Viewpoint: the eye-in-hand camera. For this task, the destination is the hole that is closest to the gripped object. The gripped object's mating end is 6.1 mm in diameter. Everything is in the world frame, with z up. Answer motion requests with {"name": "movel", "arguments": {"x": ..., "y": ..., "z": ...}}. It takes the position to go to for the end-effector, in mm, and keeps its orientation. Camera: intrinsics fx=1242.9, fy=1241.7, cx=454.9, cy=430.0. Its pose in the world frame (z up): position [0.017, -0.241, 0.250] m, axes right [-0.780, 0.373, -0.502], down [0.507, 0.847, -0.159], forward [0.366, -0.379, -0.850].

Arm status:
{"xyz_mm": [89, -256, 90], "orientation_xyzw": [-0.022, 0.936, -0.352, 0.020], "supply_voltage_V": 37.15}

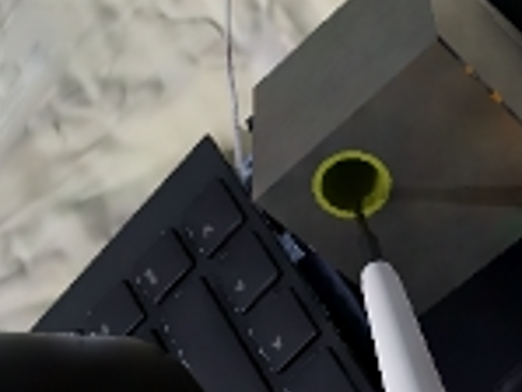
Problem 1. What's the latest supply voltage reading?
37.15 V
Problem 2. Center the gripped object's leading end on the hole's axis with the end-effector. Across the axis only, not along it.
{"name": "movel", "arguments": {"x": 88, "y": -257, "z": 91}}
